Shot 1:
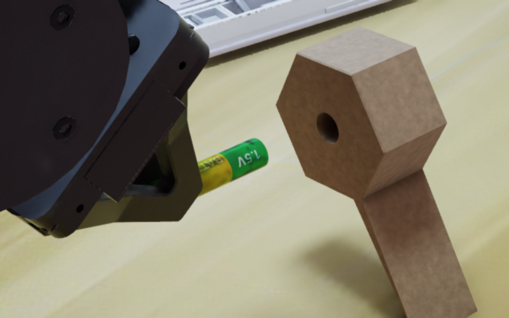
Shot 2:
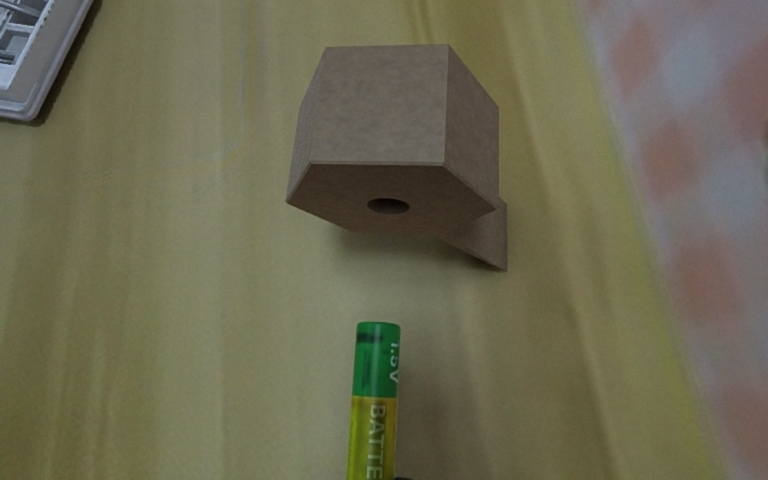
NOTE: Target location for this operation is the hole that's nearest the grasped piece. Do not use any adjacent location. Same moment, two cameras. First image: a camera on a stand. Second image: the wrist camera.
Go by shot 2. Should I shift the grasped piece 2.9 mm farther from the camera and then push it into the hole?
Yes. It's already straight, so go ahead.
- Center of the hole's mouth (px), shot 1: (327, 128)
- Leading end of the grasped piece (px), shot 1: (259, 151)
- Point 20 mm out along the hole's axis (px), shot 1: (283, 148)
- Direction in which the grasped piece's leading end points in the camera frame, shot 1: [0.75, -0.34, 0.56]
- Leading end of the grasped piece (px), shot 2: (378, 323)
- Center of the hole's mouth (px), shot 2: (388, 206)
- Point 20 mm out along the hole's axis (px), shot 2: (382, 281)
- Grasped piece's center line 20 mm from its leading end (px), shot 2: (373, 415)
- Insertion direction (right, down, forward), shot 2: [0.08, -0.96, 0.28]
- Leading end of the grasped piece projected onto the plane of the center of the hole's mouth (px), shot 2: (388, 202)
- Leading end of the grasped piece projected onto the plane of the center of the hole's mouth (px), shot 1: (327, 120)

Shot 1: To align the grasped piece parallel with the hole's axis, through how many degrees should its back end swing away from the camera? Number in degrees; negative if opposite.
2

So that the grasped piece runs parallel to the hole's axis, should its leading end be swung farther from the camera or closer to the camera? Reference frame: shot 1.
Closer
